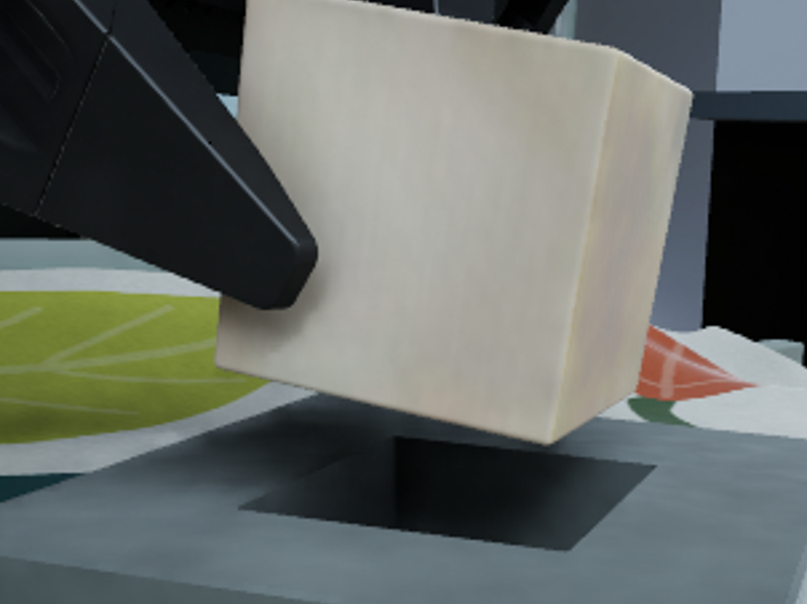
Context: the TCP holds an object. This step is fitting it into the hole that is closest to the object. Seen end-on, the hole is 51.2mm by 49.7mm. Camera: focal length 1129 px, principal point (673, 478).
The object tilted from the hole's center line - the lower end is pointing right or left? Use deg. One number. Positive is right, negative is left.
-7

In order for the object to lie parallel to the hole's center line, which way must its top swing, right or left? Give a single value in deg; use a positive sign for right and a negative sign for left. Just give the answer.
-7

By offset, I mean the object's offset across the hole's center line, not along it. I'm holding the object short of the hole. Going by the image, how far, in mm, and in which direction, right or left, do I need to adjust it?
3.2 mm, right

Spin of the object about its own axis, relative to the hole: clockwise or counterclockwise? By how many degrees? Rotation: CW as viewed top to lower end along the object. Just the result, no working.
Counterclockwise, 1°

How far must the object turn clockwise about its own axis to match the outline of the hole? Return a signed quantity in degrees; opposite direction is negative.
+1

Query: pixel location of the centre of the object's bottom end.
(447, 382)

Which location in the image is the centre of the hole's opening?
(467, 484)

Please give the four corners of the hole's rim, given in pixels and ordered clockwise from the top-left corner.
(234, 509), (390, 435), (657, 465), (572, 552)

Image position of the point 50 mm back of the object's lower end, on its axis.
(494, 46)

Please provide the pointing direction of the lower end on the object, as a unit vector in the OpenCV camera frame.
[-0.19, 0.95, 0.26]

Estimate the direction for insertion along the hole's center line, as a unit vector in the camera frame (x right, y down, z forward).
[-0.06, 0.96, 0.27]

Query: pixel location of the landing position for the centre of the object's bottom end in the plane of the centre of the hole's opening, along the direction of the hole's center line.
(447, 485)
